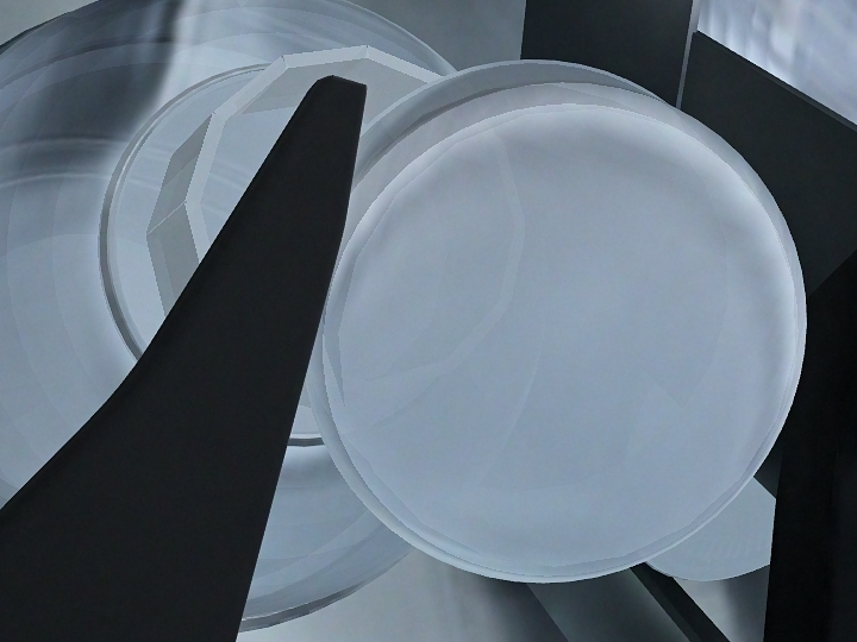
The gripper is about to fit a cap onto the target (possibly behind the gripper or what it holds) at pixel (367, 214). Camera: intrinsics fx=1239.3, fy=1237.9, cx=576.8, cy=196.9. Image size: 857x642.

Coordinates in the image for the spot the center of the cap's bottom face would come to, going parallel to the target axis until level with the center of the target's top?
[448, 317]
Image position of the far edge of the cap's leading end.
[747, 222]
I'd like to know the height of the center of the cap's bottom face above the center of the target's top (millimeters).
18.5 mm
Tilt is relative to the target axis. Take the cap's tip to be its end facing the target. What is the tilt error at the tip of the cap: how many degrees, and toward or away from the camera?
24° away from the camera
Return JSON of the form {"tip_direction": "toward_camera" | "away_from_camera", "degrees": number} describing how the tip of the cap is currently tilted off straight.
{"tip_direction": "away_from_camera", "degrees": 24}
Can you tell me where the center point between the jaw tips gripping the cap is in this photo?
[609, 199]
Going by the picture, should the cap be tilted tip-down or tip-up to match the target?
tip-down
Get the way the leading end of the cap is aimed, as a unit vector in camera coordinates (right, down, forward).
[-0.22, -0.14, 0.97]
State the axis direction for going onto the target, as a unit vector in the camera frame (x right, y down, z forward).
[-0.50, 0.21, 0.84]
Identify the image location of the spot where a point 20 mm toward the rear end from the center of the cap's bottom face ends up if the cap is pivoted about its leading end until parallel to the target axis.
[653, 254]
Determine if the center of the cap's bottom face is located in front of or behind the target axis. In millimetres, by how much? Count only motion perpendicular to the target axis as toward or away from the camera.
Behind, 4.0 mm
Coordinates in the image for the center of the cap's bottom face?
[532, 291]
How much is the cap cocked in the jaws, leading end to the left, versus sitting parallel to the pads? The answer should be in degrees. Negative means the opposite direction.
+1
